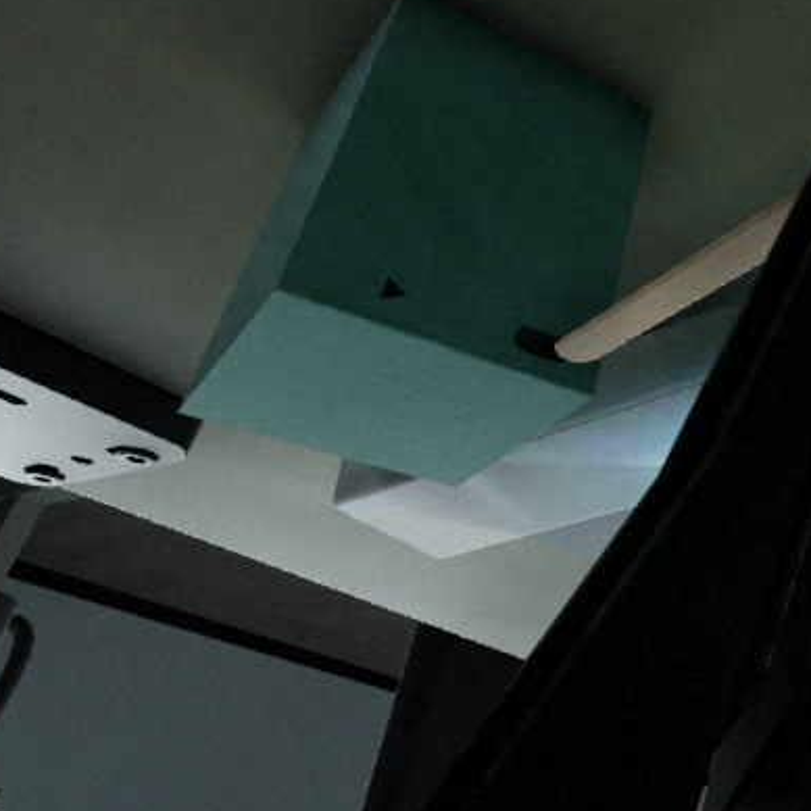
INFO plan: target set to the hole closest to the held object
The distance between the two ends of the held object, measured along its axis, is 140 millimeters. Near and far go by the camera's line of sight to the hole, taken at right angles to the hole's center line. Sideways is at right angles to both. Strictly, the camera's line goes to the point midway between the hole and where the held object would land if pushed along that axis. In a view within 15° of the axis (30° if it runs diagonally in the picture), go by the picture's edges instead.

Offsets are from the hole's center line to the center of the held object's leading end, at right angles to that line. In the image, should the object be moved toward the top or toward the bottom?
Top
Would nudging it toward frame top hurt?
No
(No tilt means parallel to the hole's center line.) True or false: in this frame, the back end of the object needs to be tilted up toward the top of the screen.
True
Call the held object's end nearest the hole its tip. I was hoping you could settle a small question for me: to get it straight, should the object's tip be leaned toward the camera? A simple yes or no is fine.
Yes
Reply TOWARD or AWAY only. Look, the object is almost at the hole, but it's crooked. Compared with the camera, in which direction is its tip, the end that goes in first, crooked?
AWAY
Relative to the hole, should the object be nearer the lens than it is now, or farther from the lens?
Farther
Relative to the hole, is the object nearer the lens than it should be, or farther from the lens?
Nearer
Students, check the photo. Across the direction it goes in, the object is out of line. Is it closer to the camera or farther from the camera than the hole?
Closer
